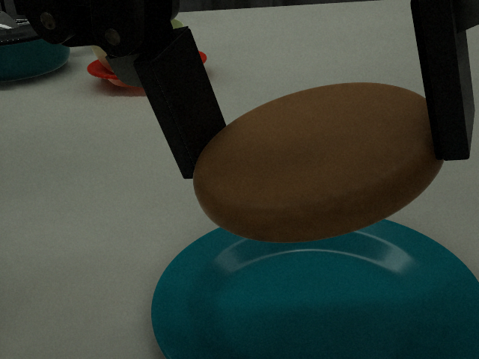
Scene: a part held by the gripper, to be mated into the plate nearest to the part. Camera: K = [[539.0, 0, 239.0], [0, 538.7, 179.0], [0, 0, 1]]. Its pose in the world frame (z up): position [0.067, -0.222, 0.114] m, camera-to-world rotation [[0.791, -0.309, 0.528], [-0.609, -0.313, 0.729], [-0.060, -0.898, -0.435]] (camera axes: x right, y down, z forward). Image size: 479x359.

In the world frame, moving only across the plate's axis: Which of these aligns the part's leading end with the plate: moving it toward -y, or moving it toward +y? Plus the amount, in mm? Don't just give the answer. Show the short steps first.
Move to the right ≈ -1.4 mm, along [0.71, -0.70, 0.00]
Move further from the camera ≈ 4.0 mm, along [0.70, 0.71, 0.00]
y: -1.4 × -0.7 + 4.0 × 0.71 = 3.8 mm
=> +y, 3.8 mm
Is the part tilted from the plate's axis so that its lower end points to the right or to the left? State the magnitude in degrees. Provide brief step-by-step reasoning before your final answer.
Lower end at [317, 167]
10 mm back along its center line: [309, 135]
If it were straight, that would be at [317, 133]
The difference has a component of 8.6 px to the left
At about 3.88 px/mm, that's 8.6 / 3.88 = 2.2 mm
Its top leans asin(2.2 / 10) = 13° that way, so its lower end points to the right
=> right, 13 deg
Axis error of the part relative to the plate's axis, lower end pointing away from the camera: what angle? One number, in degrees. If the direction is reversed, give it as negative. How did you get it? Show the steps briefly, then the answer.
If it were straight, the part would be seen about 65° from end-on
It's seen about 59° from end-on
Its top leans 65 - 59 = 6° nearer to the camera, so its lower end points further from the camera
=> 6
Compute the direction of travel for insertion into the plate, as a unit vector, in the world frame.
[0.00, 0.00, -1.00]
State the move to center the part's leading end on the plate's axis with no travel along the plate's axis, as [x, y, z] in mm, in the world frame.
[1.9, 3.8, 0.0]
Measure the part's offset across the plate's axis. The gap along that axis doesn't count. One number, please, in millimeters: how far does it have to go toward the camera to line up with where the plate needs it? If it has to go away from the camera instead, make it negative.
-4.0 mm
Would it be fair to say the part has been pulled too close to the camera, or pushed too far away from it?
pulled
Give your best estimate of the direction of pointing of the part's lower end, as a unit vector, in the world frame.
[0.24, -0.07, -0.97]
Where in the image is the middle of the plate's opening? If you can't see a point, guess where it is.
[312, 286]
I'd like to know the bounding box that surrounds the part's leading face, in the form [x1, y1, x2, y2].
[204, 109, 444, 247]
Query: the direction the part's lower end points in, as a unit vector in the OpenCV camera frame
[0.29, 0.82, 0.50]
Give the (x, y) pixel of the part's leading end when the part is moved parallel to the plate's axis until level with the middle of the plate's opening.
[317, 295]
